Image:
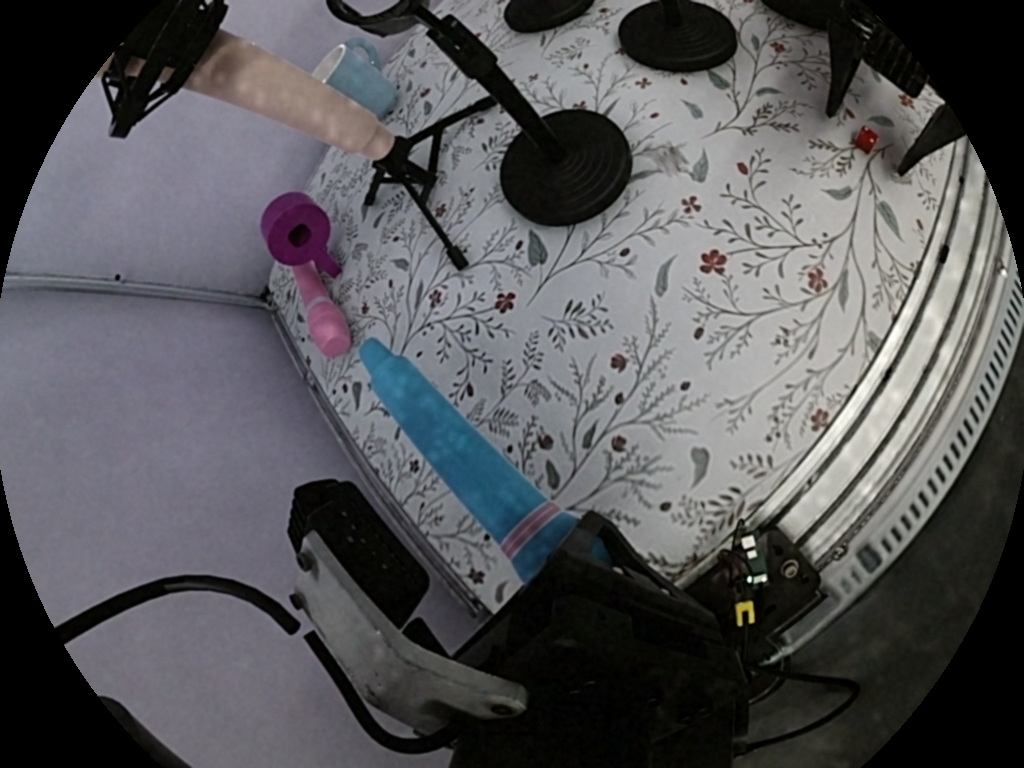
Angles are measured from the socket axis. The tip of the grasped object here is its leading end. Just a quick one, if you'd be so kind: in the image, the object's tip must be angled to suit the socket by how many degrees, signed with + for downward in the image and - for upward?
-7°

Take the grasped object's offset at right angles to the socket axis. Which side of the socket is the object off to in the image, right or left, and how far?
Left, 9.1 mm

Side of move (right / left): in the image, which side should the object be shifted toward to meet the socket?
Right

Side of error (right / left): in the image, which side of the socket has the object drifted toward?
Left
